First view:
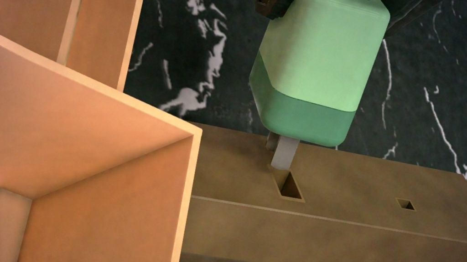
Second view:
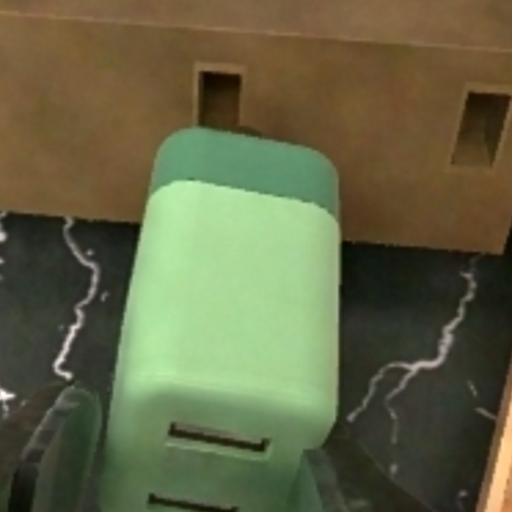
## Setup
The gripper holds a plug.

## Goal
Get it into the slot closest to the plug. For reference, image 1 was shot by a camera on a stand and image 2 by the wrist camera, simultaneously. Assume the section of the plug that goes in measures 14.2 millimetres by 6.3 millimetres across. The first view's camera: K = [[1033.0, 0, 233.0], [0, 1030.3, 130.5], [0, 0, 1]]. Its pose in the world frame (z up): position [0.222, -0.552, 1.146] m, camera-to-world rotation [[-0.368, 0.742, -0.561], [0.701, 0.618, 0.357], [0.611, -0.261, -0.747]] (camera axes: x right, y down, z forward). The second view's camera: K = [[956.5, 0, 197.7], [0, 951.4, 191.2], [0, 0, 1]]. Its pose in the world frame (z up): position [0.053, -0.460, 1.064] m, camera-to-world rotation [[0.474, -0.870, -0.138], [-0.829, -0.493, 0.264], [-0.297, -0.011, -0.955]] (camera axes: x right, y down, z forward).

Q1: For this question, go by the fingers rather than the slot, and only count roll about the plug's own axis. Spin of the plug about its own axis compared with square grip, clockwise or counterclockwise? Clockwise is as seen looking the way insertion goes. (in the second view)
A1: Clockwise

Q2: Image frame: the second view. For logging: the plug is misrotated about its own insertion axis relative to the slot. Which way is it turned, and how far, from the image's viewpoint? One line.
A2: clockwise 8.8 degrees

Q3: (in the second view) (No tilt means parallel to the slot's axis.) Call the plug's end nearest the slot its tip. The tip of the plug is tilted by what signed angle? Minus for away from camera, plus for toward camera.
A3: +7.1°

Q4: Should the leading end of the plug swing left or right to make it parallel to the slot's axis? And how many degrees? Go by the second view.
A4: Right, 0.7 degrees

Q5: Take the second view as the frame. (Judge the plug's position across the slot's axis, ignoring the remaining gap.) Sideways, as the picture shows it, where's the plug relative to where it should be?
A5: Too far right

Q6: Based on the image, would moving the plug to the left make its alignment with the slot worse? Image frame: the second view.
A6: No

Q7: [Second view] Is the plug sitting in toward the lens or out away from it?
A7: out

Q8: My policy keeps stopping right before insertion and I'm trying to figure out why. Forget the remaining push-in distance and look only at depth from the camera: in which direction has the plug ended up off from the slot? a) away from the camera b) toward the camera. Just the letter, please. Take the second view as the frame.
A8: a
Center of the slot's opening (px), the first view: (285,183)
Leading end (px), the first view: (275,159)
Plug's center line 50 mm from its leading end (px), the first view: (329,16)
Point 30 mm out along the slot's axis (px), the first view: (322,105)
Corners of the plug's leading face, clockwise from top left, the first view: (263,147), (281,152), (288,172), (269,167)
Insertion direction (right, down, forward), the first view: [-0.34, 0.81, 0.47]
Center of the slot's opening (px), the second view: (218,110)
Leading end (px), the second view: (235,155)
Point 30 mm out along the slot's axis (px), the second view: (202,219)
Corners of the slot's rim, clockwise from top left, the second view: (198,70), (241,73), (236,147), (195,144)
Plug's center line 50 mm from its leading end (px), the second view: (212,403)
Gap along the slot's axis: 4.0 mm
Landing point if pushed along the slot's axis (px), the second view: (236,142)
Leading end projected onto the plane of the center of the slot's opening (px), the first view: (271,169)
